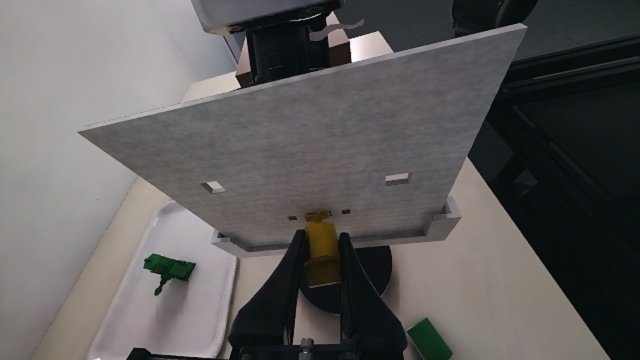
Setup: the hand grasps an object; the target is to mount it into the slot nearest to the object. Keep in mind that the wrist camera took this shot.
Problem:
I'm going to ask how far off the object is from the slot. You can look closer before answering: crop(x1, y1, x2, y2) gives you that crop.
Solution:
crop(250, 200, 360, 310)
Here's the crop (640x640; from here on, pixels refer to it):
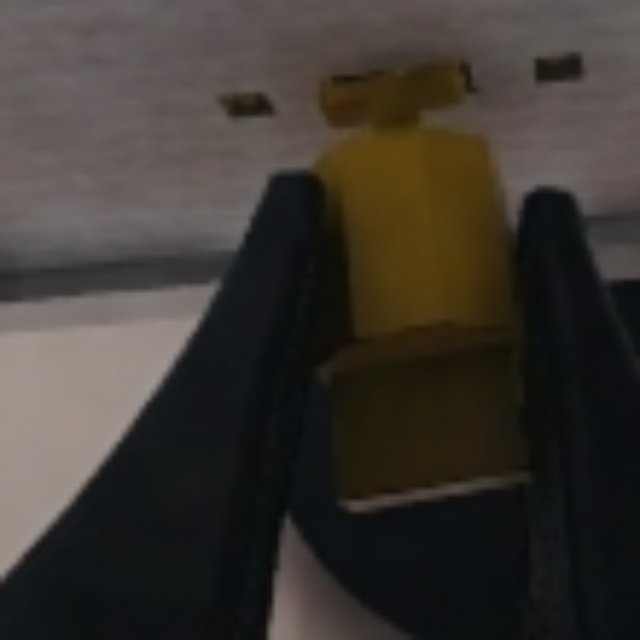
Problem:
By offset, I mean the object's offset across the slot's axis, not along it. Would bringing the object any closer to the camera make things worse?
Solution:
Yes
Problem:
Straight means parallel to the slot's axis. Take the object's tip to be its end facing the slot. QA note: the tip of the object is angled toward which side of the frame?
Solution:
Left
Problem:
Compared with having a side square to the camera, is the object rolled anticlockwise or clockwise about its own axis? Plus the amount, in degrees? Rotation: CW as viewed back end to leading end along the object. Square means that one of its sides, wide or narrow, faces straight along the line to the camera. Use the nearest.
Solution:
Anticlockwise, 10.7°
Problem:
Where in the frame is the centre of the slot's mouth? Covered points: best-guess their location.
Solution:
[398, 87]
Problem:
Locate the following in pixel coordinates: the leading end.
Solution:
[391, 81]
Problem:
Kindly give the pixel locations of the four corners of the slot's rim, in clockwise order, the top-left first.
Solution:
[318, 81], [466, 63], [477, 93], [334, 110]
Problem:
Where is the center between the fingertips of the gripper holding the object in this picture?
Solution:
[418, 235]
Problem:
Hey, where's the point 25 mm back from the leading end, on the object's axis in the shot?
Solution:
[411, 254]
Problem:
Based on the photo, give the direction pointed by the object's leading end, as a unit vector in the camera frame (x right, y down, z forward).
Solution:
[-0.11, -0.77, 0.62]
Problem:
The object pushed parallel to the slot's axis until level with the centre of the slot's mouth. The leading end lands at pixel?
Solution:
[391, 68]
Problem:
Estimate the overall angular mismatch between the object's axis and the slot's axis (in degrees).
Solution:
5.7°
